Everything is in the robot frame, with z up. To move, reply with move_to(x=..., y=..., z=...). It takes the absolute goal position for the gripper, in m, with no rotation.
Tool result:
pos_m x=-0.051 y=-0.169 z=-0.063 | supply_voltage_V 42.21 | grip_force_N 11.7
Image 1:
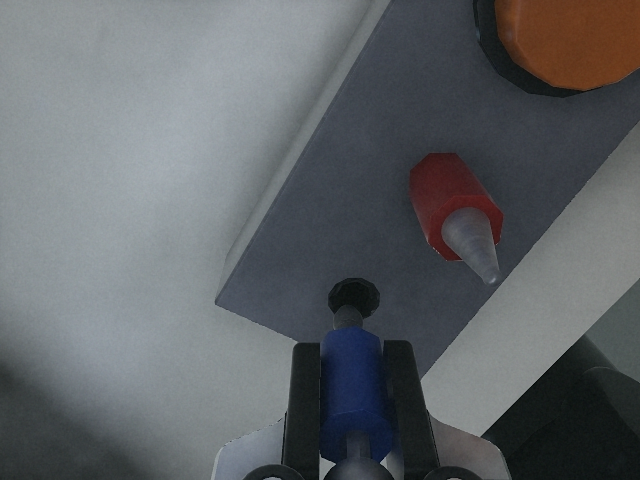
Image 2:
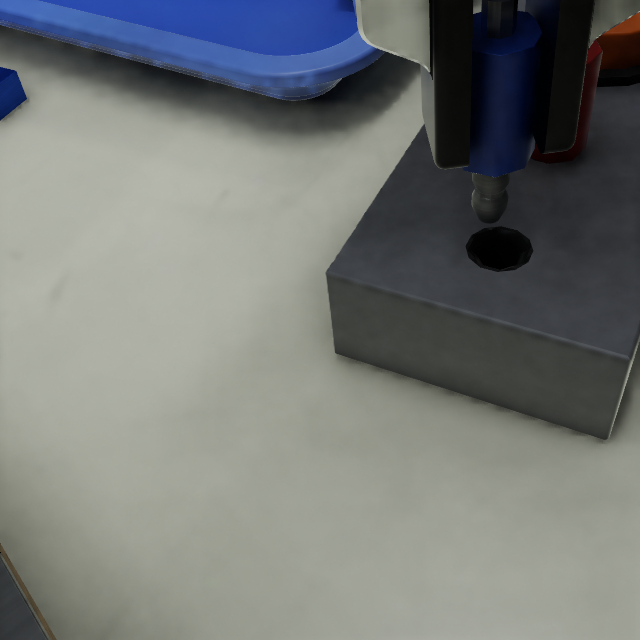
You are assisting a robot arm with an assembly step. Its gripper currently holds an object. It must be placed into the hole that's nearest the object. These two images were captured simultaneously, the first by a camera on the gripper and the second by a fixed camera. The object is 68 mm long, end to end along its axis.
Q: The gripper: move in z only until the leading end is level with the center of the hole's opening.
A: move_to(x=-0.051, y=-0.169, z=-0.071)
